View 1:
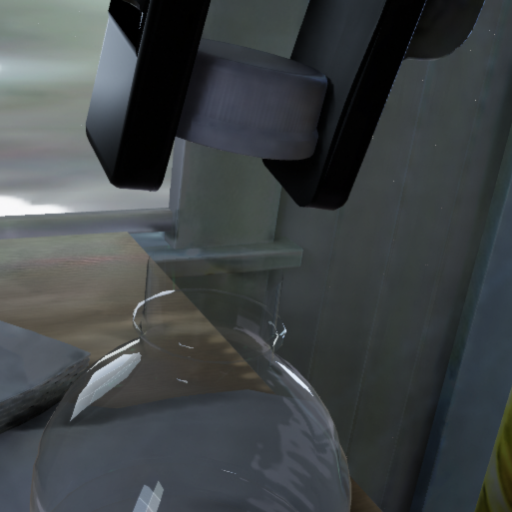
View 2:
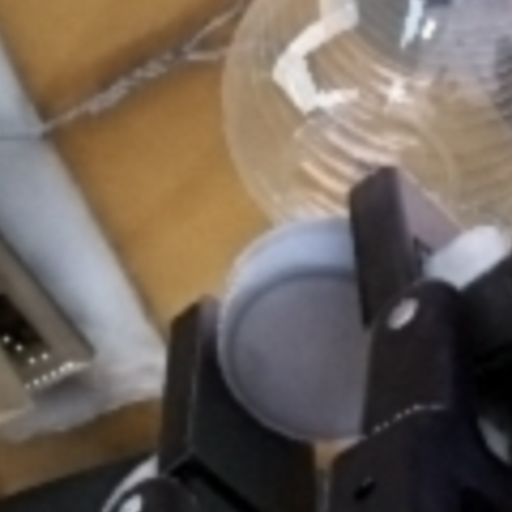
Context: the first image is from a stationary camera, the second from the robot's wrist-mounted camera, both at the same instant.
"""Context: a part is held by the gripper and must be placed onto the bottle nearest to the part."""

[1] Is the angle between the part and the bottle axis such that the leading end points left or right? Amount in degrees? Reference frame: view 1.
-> 7° left

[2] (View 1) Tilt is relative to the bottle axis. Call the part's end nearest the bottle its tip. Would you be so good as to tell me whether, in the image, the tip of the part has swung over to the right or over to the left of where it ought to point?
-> It has swung 7° over to the left.

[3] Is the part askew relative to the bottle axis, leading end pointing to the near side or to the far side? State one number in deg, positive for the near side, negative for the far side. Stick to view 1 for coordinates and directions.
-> +2

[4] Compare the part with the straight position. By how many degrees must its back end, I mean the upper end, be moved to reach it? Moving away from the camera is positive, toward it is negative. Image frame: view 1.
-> -2°

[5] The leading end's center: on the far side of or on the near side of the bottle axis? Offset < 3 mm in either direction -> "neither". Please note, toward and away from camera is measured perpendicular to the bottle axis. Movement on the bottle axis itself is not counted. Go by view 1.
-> neither

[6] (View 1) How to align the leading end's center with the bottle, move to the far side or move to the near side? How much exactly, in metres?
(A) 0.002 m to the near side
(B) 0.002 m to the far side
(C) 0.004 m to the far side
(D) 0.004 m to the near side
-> B

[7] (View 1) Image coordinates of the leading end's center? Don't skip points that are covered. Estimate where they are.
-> (226, 131)

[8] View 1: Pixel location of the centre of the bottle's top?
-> (210, 317)

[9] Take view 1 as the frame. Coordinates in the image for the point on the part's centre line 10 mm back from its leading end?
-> (241, 68)

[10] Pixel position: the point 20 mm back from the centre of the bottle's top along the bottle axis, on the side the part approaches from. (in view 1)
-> (222, 211)

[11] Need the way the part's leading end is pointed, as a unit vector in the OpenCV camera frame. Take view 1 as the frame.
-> [-0.21, 0.90, 0.38]

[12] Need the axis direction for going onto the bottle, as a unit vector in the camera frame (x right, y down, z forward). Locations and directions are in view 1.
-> [-0.09, 0.91, 0.41]

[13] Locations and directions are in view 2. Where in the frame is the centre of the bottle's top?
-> (369, 191)

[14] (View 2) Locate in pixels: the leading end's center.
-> (330, 313)

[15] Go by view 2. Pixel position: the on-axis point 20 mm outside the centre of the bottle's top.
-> (348, 251)

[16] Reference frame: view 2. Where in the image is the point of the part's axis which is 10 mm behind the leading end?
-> (326, 348)

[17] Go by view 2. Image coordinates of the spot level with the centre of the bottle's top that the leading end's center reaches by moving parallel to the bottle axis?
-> (368, 203)

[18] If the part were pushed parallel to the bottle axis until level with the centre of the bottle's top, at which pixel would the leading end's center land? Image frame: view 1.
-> (205, 321)

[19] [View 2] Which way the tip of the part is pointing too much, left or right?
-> It points too much to the left.

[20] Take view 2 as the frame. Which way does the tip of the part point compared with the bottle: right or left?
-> Left
